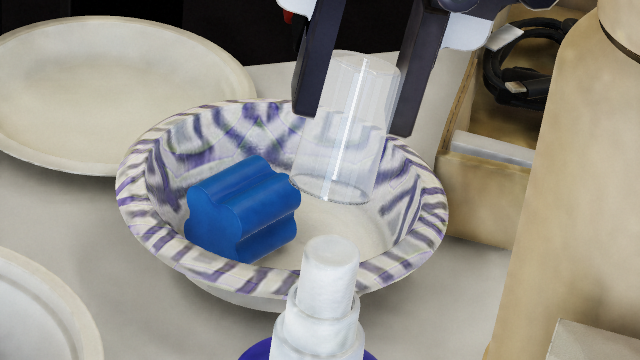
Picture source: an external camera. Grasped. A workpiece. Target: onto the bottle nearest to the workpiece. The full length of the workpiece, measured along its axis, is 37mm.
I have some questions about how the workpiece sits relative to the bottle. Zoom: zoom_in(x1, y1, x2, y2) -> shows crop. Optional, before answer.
zoom_in(180, 10, 510, 340)
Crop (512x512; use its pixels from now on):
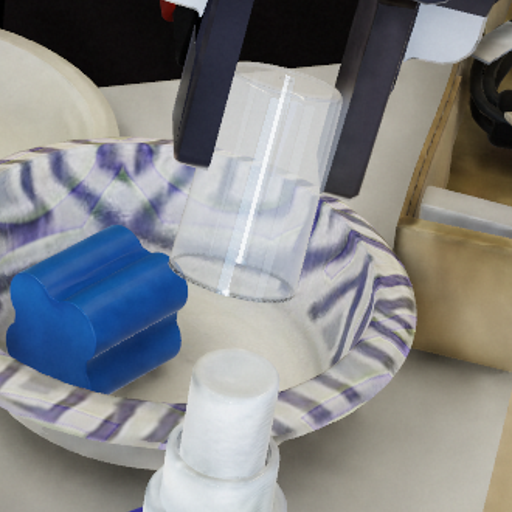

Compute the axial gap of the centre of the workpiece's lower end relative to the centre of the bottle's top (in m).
0.023 m

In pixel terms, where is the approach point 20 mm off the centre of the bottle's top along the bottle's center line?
(249, 283)

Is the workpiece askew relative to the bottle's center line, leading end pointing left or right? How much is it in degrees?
Left, 7°

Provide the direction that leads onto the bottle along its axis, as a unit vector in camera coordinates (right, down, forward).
[-0.10, 0.81, 0.58]

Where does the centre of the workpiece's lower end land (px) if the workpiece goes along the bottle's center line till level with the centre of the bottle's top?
(218, 382)

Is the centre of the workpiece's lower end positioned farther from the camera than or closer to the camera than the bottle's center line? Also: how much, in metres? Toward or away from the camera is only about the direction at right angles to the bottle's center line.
Closer, 0.004 m

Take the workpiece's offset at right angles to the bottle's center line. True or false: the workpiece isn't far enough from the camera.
True

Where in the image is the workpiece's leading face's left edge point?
(168, 261)

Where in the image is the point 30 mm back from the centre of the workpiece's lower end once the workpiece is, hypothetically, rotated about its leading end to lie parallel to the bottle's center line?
(250, 135)

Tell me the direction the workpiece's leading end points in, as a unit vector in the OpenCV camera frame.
[-0.25, 0.93, 0.27]

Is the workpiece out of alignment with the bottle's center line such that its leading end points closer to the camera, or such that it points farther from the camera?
Closer

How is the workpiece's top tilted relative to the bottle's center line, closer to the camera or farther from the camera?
Farther

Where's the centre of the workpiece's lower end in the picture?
(231, 278)

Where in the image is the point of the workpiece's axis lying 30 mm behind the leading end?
(275, 117)
